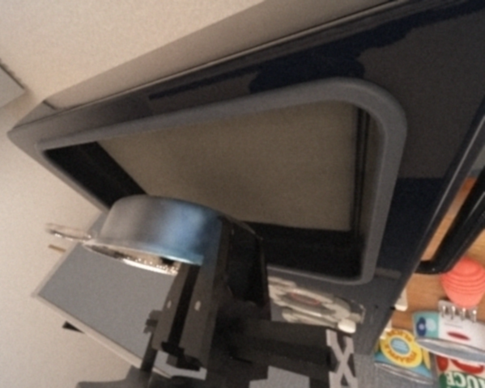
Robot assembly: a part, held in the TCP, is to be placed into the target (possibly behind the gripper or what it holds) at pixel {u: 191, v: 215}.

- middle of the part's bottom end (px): (188, 225)
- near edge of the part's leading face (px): (202, 202)
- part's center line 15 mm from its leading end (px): (182, 247)
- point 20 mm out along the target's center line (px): (178, 240)
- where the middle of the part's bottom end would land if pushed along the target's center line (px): (195, 212)
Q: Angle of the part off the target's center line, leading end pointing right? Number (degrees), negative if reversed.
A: -10.8
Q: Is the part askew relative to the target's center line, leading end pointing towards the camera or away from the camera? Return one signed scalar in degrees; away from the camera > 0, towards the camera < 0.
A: -5.0
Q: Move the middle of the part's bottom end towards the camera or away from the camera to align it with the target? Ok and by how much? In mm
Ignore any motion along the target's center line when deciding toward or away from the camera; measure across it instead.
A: 8 mm away
